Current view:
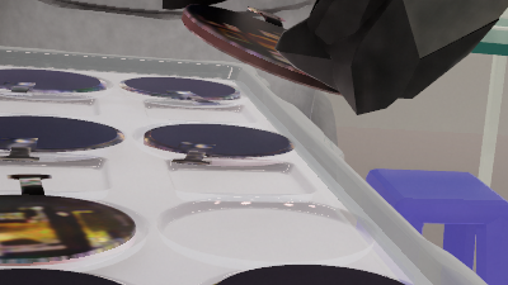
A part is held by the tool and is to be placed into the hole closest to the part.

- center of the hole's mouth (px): [269, 225]
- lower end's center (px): [279, 56]
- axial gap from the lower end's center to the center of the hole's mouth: 36.9 mm
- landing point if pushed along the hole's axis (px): [271, 209]
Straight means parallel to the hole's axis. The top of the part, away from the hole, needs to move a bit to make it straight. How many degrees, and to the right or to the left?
16.0° to the left
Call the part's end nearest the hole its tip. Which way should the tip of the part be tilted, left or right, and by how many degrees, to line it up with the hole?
Right, 16.0 degrees
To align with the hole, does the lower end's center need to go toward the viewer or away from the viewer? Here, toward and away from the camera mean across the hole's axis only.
toward
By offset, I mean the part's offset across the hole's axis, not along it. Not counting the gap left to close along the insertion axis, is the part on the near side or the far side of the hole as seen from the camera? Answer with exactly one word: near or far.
far
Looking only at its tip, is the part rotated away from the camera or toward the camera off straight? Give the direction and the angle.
Away from the camera, 3.4°
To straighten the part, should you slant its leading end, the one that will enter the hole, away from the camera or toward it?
toward
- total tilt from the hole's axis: 16.4°
